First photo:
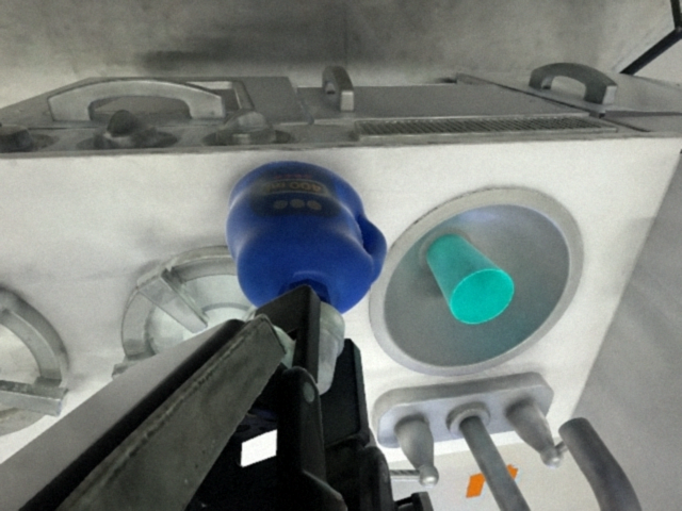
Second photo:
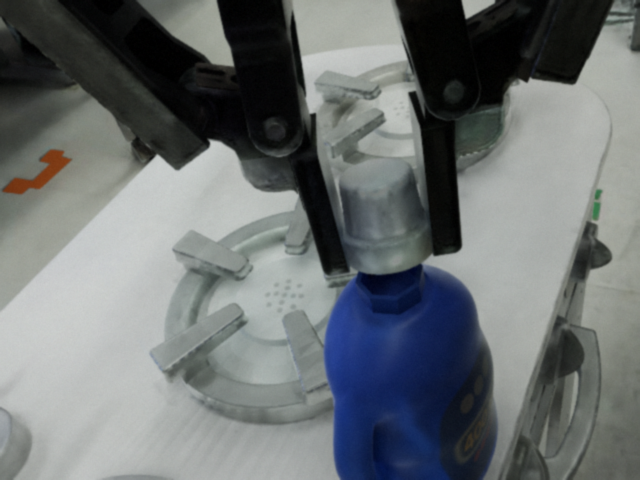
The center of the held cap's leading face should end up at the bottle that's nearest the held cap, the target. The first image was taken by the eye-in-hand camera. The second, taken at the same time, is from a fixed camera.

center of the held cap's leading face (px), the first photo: (310, 323)
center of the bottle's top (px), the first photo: (307, 310)
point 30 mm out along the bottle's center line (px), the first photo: (316, 369)
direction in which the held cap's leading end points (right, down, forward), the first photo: [0.05, -0.60, 0.80]
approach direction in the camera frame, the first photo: [-0.16, -0.49, 0.86]
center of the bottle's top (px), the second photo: (388, 273)
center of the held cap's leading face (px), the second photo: (390, 250)
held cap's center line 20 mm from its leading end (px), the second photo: (376, 184)
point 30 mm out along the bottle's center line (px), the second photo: (371, 194)
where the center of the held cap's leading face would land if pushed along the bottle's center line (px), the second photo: (395, 275)
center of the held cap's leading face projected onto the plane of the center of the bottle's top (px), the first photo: (307, 306)
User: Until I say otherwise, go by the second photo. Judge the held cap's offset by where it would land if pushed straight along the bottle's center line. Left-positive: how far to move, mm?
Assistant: 1.7 mm
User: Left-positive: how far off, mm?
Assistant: -1.7 mm
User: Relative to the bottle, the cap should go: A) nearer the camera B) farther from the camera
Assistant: B
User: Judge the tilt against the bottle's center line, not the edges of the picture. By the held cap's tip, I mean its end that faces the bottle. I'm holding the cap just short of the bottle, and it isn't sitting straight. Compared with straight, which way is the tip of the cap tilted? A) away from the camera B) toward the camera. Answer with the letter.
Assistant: B
